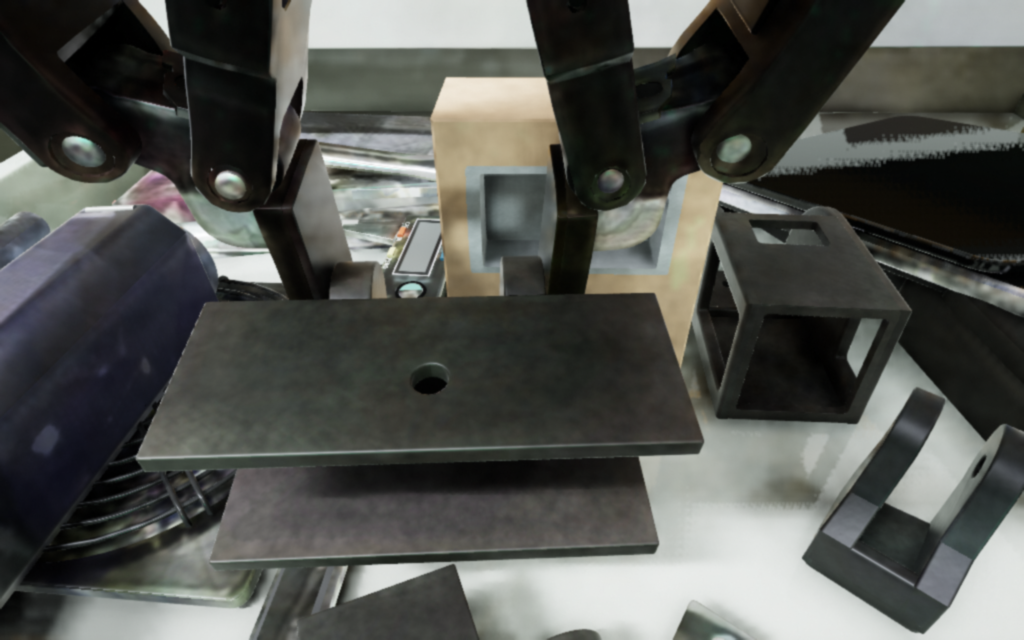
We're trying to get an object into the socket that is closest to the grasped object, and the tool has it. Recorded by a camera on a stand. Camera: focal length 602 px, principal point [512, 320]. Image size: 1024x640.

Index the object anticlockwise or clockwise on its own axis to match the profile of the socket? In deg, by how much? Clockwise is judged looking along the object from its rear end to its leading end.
Anticlockwise, 1°
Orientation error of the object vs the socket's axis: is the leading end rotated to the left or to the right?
Left
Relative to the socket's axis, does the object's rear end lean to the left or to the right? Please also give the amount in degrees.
Right, 5°
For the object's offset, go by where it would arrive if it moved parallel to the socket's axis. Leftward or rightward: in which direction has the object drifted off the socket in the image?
Leftward
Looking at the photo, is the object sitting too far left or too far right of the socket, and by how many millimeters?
Too far left, 28.8 mm
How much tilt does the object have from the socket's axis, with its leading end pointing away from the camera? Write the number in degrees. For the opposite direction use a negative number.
-4
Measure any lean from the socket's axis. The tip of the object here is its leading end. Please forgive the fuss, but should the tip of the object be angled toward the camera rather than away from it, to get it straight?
No
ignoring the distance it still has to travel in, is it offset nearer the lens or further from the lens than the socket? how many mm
further from the lens, 5.5 mm
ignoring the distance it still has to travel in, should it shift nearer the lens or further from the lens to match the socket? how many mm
nearer the lens, 5.5 mm
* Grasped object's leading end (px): [442, 277]
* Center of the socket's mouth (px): [572, 223]
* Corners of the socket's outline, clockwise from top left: [478, 172], [673, 174], [657, 269], [482, 266]
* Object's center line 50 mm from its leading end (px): [432, 473]
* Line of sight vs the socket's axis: 30°
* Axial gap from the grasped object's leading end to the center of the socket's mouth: 18.1 mm
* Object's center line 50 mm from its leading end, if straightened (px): [402, 460]
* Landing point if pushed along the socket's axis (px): [452, 234]
